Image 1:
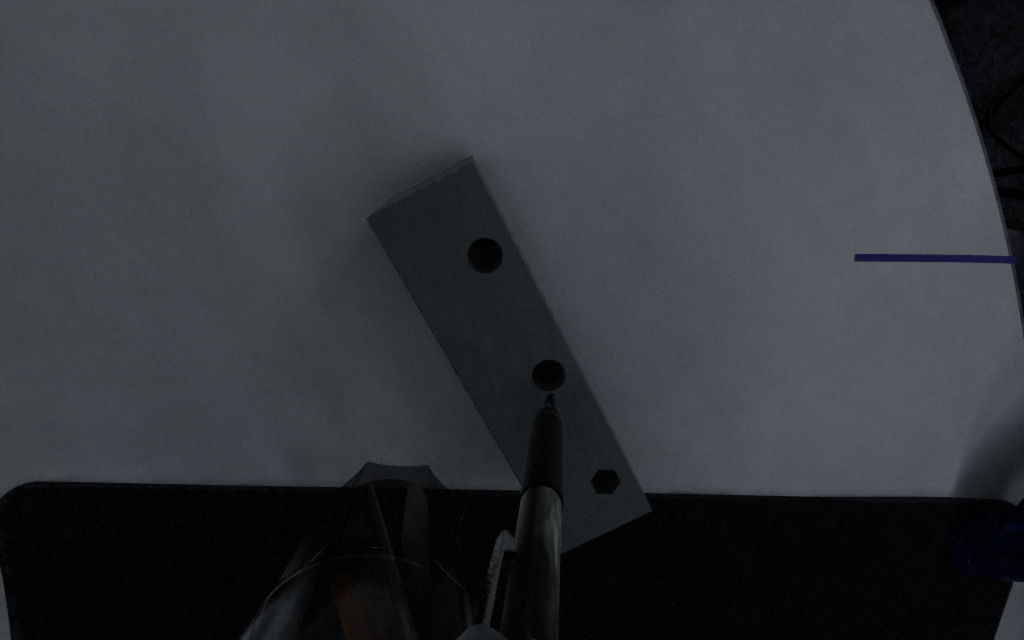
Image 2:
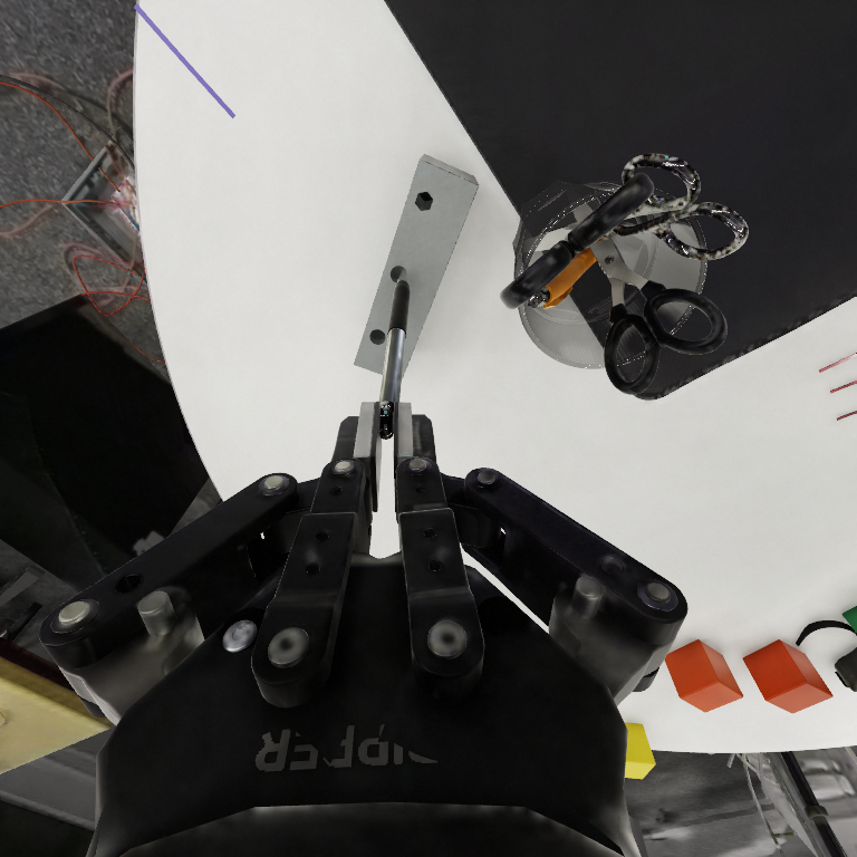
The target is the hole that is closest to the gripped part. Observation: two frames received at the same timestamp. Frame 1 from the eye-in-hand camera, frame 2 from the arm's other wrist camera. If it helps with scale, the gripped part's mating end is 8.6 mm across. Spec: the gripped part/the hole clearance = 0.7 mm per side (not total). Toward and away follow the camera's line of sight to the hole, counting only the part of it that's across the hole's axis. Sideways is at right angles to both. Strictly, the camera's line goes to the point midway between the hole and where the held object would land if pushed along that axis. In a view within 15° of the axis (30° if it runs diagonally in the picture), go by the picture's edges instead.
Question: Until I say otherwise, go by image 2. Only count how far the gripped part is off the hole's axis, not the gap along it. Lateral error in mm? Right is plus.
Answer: 2.1 mm
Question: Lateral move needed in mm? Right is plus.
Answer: -2.1 mm
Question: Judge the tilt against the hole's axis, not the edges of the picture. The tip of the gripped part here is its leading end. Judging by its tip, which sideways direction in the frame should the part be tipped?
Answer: Right
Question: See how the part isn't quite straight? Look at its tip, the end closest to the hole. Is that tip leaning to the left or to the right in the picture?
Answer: Left
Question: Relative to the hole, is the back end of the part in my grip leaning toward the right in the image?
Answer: Yes
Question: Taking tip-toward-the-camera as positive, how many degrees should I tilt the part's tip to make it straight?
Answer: -9 degrees
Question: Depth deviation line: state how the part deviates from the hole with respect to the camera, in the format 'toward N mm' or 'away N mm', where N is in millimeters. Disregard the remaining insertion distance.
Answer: toward 4.6 mm
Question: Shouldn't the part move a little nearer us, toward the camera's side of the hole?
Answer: No
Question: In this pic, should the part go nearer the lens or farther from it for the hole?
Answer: Farther
